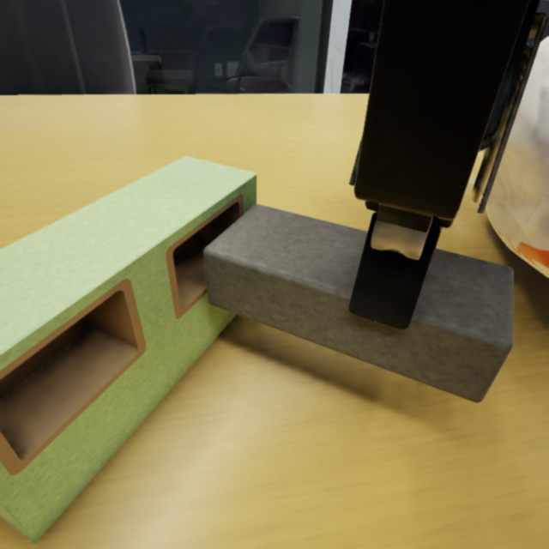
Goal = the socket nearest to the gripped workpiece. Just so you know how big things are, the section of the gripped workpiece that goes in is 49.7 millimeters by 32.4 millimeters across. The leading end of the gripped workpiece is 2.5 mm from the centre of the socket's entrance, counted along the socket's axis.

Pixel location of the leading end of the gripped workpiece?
(231, 251)
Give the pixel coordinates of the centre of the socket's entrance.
(211, 253)
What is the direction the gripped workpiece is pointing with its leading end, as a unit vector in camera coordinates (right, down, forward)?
[-0.90, -0.28, 0.34]
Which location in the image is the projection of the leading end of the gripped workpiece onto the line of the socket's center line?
(215, 255)
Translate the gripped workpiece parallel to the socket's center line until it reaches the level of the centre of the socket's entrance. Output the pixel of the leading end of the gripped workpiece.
(227, 249)
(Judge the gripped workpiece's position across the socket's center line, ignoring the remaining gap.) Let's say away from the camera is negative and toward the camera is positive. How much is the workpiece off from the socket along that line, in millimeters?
-14.0 mm
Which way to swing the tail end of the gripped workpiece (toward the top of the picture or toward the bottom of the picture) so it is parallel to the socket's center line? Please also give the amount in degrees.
down, 1°
